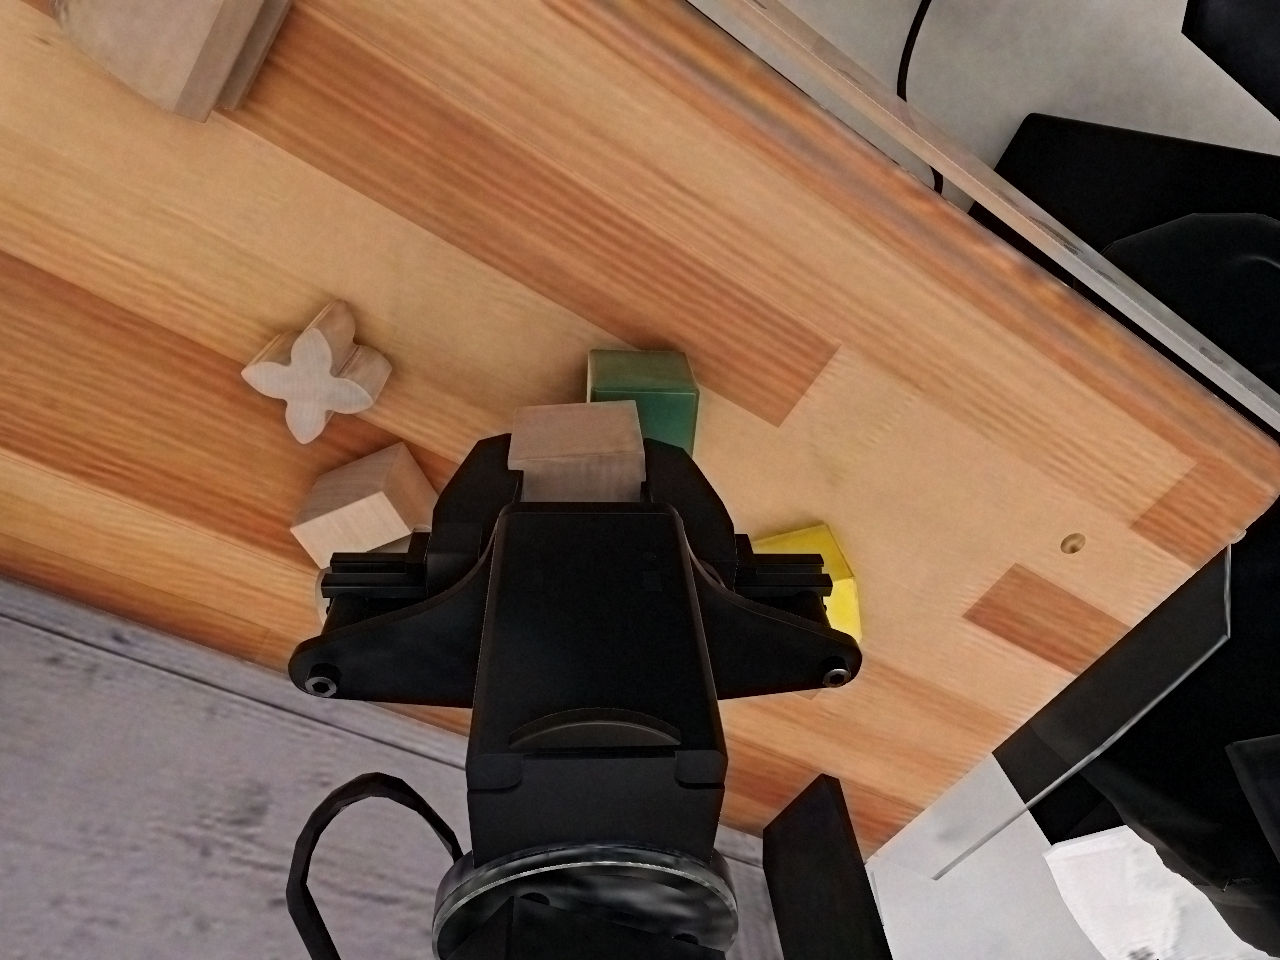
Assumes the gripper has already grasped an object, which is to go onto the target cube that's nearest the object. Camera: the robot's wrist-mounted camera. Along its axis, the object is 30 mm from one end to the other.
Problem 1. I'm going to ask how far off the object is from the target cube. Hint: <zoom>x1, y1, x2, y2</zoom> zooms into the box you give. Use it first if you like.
<zoom>350, 280, 710, 640</zoom>
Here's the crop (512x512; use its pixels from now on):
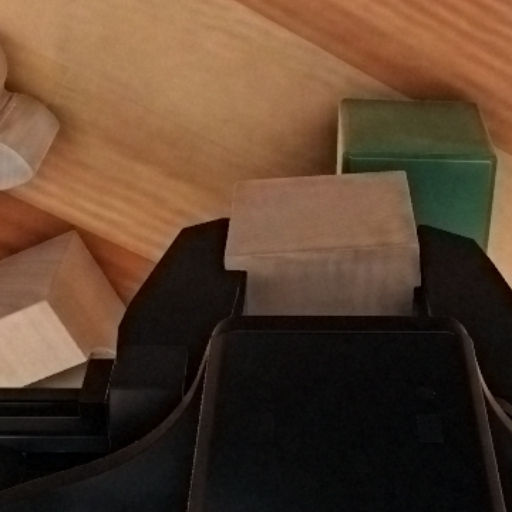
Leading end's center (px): (326, 247)
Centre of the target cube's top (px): (416, 225)
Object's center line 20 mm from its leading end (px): (327, 302)
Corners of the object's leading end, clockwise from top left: (235, 178), (405, 168), (411, 310), (252, 321)
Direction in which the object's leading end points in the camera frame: [-0.08, -0.48, 0.87]
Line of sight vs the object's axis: 27.0°
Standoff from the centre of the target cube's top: 7.4 mm
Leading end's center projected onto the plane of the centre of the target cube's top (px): (326, 228)

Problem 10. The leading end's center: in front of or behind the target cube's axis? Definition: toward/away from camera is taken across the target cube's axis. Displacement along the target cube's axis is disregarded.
In front

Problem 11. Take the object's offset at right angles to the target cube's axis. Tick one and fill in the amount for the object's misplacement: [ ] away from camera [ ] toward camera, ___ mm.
Toward camera, 1.3 mm

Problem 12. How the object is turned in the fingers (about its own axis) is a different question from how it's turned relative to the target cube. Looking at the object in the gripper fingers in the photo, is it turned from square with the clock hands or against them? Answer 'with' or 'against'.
against

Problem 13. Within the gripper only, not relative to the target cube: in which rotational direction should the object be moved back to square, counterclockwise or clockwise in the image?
Clockwise

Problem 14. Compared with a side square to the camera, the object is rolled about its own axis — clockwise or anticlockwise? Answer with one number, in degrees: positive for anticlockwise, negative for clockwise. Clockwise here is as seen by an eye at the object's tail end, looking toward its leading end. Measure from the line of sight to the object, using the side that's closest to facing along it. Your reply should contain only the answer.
3.0

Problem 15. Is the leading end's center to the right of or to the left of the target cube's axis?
Left

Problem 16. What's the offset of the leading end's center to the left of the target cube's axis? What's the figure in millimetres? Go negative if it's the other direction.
16.8

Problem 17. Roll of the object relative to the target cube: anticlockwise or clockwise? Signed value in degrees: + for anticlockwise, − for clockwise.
5.7

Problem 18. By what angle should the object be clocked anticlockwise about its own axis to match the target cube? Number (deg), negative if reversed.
-5.7
